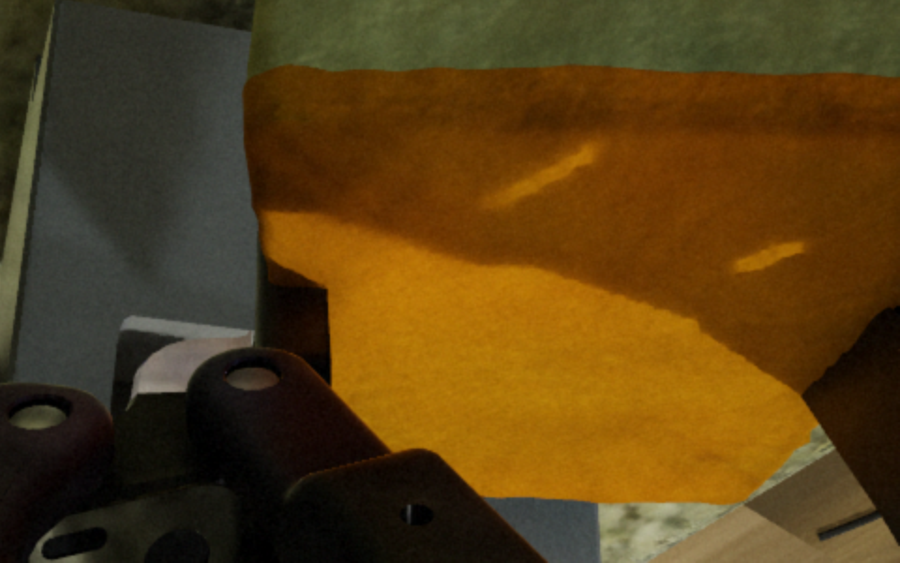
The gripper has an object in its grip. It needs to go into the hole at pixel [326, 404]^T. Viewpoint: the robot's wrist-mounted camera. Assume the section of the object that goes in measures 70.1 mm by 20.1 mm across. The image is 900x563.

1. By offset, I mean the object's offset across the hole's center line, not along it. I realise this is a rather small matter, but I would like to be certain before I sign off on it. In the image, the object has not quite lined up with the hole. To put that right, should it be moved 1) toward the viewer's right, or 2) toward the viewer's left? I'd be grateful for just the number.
2

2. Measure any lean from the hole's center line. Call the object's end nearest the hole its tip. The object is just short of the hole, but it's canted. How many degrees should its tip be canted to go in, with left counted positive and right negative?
+18°

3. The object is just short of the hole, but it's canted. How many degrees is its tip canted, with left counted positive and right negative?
-18°

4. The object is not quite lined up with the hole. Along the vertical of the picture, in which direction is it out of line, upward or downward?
Downward

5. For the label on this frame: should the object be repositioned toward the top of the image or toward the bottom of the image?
Top

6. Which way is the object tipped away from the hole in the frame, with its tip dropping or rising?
dropping

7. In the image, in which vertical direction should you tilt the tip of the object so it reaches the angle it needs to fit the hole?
Up

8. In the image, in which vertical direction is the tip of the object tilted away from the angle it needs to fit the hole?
Down
